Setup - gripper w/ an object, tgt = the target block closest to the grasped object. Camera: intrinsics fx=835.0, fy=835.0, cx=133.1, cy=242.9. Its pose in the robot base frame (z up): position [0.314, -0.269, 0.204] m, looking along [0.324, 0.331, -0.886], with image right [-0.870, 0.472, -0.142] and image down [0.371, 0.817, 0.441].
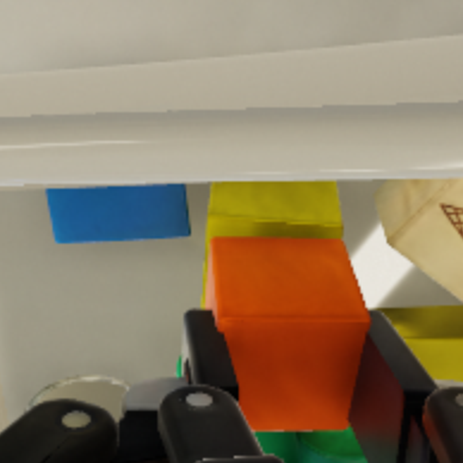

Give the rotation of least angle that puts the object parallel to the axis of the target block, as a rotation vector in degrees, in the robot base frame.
[11, 5, 0]
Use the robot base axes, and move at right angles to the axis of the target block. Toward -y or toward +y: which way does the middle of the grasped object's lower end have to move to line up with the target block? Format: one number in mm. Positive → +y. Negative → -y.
0
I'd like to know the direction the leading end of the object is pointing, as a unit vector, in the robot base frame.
[0.08, -0.19, -0.98]
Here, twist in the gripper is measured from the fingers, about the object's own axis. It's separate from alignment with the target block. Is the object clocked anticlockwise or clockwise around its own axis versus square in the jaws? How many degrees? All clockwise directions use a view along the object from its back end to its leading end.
0.1° anticlockwise
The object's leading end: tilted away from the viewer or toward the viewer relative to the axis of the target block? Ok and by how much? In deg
8.1° toward
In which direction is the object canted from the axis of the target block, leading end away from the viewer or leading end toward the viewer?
toward
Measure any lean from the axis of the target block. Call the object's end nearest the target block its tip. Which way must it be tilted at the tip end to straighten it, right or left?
right
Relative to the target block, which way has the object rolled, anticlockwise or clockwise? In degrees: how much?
1.0° clockwise
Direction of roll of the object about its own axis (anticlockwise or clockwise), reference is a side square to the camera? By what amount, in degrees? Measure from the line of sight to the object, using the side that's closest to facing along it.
17.5° clockwise
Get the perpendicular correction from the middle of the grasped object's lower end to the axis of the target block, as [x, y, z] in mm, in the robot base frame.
[0.0, 0.1, 0.0]
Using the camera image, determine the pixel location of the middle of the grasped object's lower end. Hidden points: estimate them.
(269, 291)
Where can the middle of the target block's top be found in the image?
(269, 279)
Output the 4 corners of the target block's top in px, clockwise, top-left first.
(205, 215), (346, 225), (330, 340), (199, 329)
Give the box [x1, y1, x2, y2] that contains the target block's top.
[199, 215, 346, 340]
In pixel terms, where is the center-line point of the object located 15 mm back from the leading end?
(280, 335)
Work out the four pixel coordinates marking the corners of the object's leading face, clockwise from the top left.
(209, 234), (344, 235), (323, 343), (200, 343)
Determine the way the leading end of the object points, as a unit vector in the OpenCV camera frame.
[-0.02, -0.56, 0.83]
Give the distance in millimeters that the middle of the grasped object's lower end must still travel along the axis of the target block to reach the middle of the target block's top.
6 mm
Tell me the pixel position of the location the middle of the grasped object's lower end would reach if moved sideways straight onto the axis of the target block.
(269, 291)
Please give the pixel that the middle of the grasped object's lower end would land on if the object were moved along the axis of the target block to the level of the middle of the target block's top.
(269, 279)
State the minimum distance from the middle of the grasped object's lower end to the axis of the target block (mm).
0
